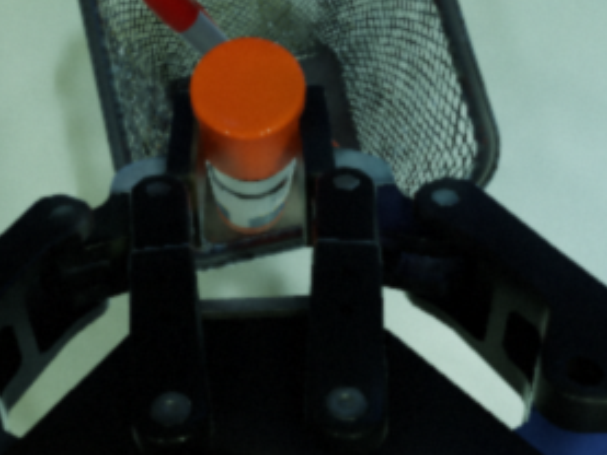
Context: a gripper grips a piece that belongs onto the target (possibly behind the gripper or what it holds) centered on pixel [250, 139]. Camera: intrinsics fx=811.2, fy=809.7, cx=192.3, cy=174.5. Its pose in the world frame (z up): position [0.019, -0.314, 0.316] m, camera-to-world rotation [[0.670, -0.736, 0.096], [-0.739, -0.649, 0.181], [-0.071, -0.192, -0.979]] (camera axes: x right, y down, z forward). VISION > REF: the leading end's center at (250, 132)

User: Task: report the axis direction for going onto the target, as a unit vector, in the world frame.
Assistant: [0.00, 0.00, -1.00]
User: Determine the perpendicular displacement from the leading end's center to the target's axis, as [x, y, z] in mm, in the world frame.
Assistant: [0.5, 0.2, 0.0]
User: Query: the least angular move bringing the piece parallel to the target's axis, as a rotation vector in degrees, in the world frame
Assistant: [9, -7, 0]
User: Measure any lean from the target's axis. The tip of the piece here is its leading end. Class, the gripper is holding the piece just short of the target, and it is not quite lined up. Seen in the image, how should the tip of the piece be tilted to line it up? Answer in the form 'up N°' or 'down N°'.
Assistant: up 11°
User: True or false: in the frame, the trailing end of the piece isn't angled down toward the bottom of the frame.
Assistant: True
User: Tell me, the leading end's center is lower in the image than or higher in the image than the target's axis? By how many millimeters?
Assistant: Lower, 0.5 mm
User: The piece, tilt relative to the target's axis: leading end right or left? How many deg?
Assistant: Right, 1°
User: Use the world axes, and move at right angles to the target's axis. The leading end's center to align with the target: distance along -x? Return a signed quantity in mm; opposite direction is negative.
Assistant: -0.5
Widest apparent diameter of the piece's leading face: 105 px
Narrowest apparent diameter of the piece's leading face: 94 px
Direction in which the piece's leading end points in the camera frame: [0.09, 0.38, 0.92]
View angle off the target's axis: 14°
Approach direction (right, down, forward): [0.07, 0.19, 0.98]
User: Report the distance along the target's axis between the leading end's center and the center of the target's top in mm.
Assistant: Can't tell exactly when looking along the axis: about 1 to 24 mm. A side view would help.
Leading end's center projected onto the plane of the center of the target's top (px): (250, 141)
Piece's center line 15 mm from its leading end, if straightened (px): (250, 116)
